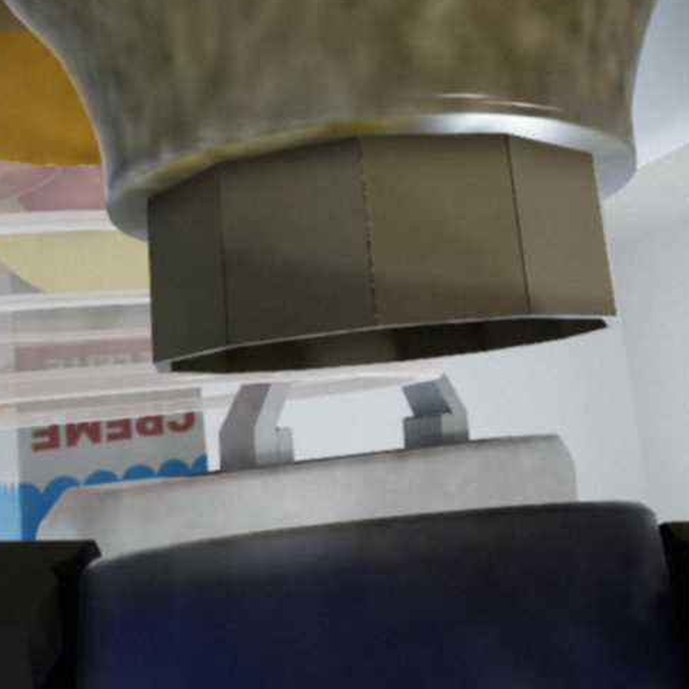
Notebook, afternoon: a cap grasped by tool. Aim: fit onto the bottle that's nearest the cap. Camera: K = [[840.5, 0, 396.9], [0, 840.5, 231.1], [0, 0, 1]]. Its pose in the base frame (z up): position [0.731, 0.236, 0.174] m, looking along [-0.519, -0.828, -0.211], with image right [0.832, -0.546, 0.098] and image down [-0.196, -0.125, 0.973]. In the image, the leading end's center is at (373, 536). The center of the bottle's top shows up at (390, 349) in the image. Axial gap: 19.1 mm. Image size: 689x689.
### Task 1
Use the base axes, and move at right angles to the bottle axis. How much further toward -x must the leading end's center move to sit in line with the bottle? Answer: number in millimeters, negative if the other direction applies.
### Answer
-3
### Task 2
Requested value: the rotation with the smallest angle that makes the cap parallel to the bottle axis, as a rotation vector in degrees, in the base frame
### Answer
[8, -6, 0]
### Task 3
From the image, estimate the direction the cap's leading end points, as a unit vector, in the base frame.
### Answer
[-0.10, -0.14, -0.98]
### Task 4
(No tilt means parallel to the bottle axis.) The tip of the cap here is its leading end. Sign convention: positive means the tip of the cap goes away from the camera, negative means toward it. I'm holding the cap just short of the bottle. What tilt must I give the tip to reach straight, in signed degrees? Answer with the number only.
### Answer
-10
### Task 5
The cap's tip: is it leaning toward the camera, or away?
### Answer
away
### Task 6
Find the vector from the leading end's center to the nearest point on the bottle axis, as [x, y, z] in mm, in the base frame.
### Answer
[2.7, -2.5, 0.0]
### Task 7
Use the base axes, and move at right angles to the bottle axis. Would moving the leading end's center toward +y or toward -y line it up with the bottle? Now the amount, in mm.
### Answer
-y, 2 mm
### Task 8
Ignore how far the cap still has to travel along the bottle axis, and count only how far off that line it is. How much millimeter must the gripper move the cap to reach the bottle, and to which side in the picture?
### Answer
4 mm to the right
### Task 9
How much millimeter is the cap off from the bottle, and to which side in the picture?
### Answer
4 mm to the left
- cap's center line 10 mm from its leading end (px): (382, 642)
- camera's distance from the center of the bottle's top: 9.3 cm
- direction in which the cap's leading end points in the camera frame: [-0.10, -0.92, 0.38]
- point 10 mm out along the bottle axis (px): (399, 442)
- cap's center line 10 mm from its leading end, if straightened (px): (382, 639)
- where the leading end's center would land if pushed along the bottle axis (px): (357, 352)
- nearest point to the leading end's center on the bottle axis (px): (407, 531)
